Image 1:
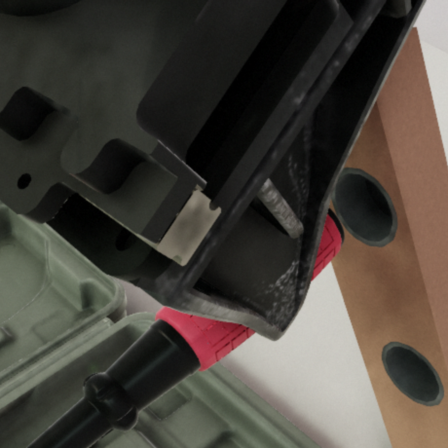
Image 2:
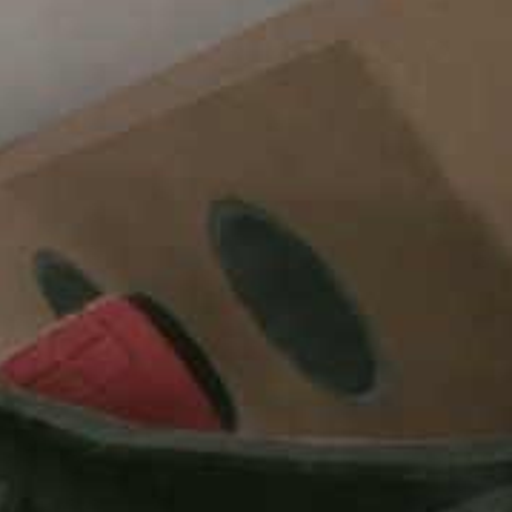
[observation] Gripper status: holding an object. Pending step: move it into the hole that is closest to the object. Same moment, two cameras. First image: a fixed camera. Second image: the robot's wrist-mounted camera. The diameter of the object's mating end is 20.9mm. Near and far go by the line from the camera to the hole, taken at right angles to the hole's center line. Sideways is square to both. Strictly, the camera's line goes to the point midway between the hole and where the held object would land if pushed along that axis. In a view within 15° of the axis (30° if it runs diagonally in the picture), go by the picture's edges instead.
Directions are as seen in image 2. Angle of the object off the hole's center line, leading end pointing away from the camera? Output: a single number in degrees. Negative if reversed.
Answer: -6.8
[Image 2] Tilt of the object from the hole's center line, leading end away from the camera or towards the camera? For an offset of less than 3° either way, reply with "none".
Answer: towards
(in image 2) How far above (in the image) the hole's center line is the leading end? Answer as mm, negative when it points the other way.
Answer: 2.5
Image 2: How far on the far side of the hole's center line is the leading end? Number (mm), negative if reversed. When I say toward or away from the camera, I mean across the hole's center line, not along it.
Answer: -2.8
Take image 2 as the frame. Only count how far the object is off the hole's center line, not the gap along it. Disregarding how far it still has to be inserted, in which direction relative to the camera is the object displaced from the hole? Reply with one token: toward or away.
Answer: toward
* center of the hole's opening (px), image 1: (362, 208)
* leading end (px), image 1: (324, 219)
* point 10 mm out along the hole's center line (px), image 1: (339, 223)
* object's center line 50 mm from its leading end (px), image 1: (195, 329)
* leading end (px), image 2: (195, 352)
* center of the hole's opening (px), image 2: (295, 304)
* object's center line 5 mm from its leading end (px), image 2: (155, 382)
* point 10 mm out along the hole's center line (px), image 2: (222, 363)
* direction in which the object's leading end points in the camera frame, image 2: [0.81, -0.55, 0.20]
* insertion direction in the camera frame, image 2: [0.78, -0.54, 0.32]
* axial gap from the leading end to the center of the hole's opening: 12.3 mm
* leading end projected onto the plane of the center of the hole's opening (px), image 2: (287, 278)
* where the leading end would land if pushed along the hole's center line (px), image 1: (353, 200)
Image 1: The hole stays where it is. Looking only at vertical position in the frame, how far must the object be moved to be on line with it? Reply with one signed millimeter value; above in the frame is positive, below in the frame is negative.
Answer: -3.3 mm
